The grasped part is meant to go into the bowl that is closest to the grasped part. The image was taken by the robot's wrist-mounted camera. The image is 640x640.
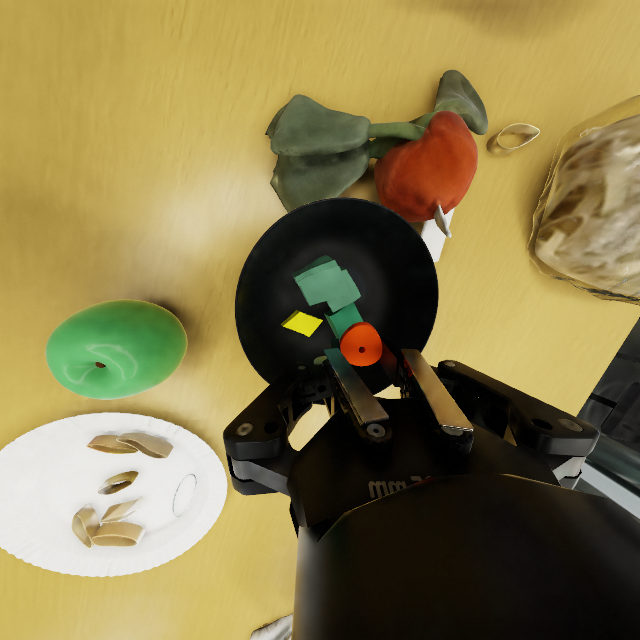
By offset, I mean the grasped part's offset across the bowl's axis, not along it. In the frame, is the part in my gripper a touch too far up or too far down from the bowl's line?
down
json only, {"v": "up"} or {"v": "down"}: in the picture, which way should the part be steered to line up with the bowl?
{"v": "up"}
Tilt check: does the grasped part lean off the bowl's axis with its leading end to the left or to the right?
right
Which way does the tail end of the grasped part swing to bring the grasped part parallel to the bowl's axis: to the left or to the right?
right
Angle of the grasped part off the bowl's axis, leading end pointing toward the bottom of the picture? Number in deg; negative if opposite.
-6.9
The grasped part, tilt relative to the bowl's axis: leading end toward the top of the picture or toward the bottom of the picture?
up
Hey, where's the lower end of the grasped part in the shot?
(359,342)
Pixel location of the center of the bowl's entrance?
(346,315)
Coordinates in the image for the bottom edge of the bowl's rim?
(343,403)
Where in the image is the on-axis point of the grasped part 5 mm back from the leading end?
(360,345)
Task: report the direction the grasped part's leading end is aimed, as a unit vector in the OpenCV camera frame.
[-0.01, -0.37, 0.93]
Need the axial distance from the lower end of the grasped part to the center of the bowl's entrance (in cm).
0.53
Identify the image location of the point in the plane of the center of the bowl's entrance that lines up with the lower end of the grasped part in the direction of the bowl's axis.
(356,339)
